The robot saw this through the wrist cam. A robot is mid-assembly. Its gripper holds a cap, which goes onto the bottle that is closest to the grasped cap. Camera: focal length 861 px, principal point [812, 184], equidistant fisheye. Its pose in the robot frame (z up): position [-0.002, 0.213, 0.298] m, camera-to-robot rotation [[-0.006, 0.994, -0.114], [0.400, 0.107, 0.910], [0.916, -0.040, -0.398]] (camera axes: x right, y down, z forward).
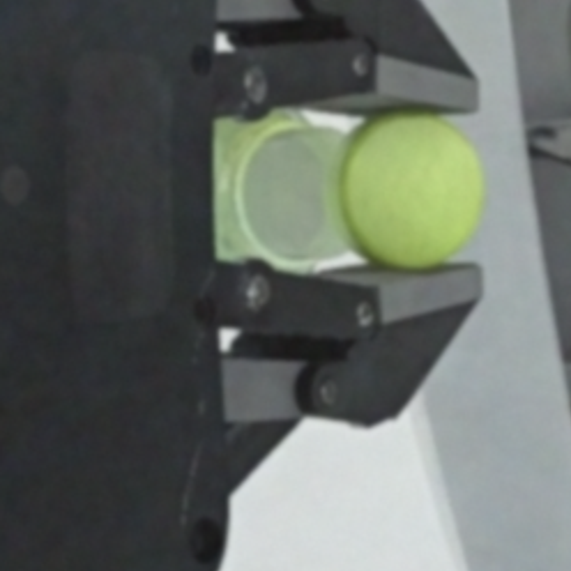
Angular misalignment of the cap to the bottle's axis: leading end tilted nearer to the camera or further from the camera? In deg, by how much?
further, 21°
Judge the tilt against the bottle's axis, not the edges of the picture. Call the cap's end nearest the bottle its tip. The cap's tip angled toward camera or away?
away
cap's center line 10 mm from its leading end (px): [411, 189]
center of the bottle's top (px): [324, 193]
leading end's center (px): [395, 190]
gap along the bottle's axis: 8.0 mm
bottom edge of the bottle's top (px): [329, 260]
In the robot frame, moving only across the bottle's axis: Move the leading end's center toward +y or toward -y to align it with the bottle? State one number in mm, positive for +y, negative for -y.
-11.9
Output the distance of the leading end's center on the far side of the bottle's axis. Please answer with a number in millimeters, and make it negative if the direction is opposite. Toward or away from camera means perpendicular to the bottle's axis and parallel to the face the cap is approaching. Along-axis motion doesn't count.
11.9
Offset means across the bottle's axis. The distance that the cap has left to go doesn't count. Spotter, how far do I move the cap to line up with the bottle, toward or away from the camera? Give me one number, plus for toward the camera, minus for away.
+11.9 mm
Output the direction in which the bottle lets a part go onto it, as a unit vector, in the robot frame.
[0.00, 0.00, -1.00]
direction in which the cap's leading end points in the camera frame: [-0.72, 0.02, 0.70]
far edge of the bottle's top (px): [375, 190]
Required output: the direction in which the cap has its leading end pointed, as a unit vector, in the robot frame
[-0.06, 0.35, -0.93]
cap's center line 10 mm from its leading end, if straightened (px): [428, 188]
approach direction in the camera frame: [-0.92, 0.04, 0.40]
